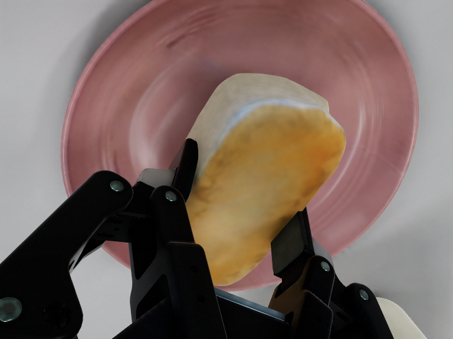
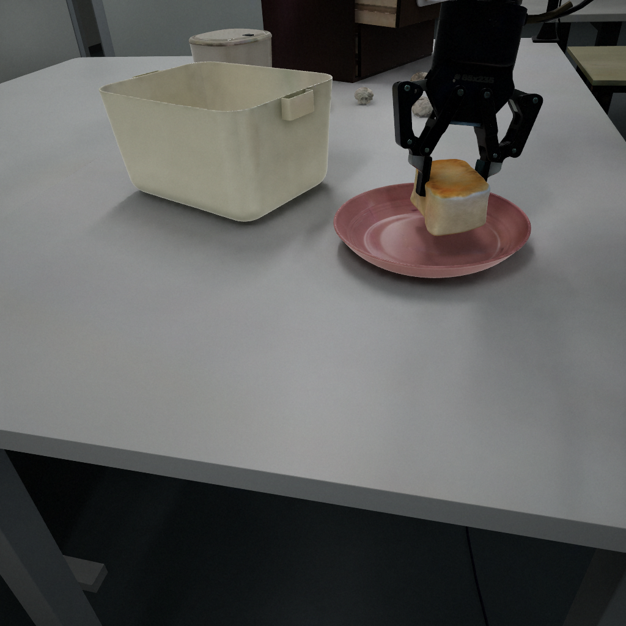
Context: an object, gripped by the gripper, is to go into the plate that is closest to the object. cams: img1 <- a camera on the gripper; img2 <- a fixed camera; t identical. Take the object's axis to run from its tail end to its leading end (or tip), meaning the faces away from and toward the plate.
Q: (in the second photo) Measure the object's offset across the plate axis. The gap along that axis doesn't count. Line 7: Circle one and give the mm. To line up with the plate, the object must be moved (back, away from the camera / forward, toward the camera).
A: Forward, toward the camera, 4 mm
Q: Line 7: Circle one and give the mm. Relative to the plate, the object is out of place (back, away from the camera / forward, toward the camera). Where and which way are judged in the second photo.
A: Back, away from the camera, 4 mm
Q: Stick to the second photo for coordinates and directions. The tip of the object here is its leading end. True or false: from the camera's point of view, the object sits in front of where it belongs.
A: False
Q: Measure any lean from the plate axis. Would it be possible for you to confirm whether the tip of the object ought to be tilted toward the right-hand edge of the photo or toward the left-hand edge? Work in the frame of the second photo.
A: It ought to be tilted toward the left-hand edge.
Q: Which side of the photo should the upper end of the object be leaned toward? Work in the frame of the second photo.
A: The right.
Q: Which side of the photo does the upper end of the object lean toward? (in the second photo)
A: The left.
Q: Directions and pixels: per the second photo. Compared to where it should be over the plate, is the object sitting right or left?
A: right
